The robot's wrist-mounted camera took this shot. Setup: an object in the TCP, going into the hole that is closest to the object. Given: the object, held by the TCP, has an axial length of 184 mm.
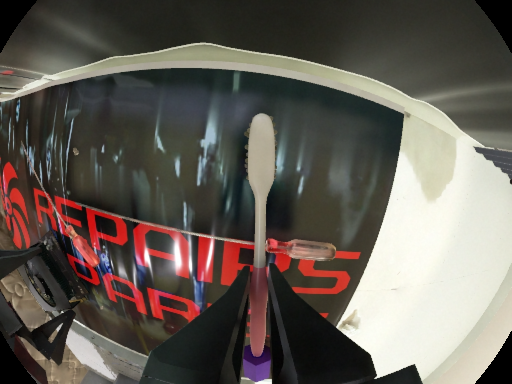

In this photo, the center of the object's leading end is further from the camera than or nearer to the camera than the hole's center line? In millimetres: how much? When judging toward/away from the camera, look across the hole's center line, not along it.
4 mm nearer
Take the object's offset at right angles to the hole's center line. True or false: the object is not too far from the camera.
True
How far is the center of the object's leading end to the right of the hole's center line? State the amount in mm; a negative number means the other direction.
0
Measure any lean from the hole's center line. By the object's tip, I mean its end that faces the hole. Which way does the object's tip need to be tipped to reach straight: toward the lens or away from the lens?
Toward the lens, by 5°.
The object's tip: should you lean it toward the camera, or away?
toward
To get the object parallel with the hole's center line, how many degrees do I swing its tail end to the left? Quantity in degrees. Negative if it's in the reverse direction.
+1
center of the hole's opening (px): x=257, y=353
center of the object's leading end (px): x=257, y=355
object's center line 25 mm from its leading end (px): x=257, y=343
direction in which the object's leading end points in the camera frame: [-0.01, 0.95, 0.31]
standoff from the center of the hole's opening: 1 mm
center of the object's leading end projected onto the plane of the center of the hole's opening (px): x=257, y=356
